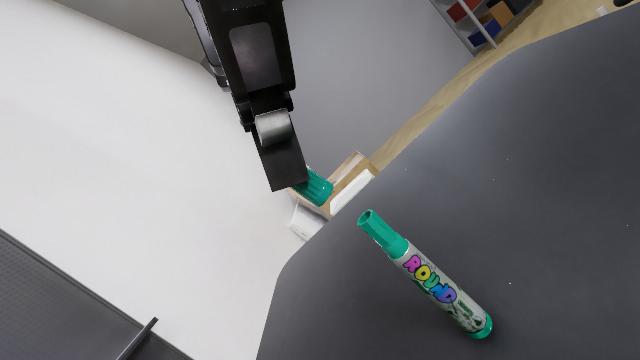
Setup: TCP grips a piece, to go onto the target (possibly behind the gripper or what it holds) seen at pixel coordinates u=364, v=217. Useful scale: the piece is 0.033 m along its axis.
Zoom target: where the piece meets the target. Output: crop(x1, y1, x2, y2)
crop(280, 160, 400, 280)
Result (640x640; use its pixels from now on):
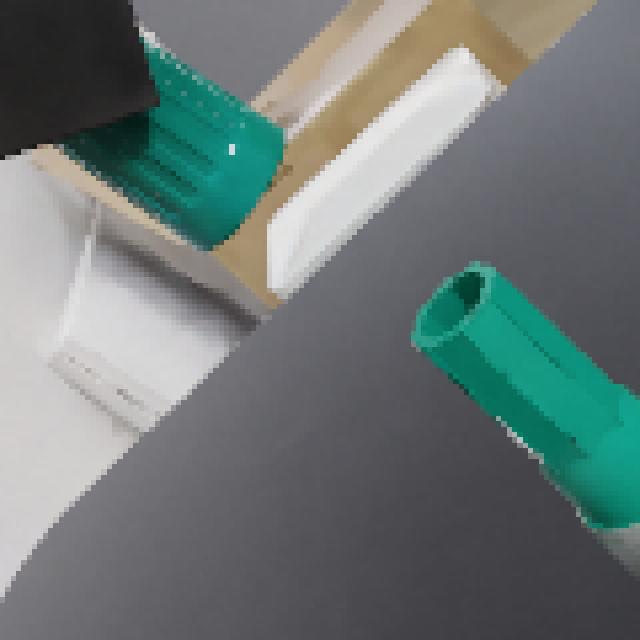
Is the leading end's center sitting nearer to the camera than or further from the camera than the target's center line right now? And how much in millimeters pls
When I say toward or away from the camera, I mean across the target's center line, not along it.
6 mm further
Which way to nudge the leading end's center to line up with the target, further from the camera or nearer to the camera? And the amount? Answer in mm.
6 mm nearer
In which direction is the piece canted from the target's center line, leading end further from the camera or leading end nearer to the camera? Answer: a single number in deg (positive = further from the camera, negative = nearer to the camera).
3.0
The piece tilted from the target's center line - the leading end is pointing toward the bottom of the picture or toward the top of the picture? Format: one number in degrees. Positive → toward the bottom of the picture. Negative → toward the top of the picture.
-8.2
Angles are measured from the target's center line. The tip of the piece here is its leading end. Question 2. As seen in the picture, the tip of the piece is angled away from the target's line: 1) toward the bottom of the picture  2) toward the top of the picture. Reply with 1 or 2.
2
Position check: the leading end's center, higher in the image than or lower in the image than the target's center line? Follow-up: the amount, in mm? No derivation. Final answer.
7 mm lower
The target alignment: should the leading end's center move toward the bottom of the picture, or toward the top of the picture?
Up
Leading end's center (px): (242, 189)
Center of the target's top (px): (451, 305)
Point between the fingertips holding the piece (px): (46, 133)
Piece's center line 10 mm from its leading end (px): (172, 141)
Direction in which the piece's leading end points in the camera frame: [0.80, 0.56, 0.22]
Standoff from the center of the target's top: 26 mm
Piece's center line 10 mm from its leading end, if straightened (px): (180, 131)
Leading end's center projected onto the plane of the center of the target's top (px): (397, 334)
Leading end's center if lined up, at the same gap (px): (291, 153)
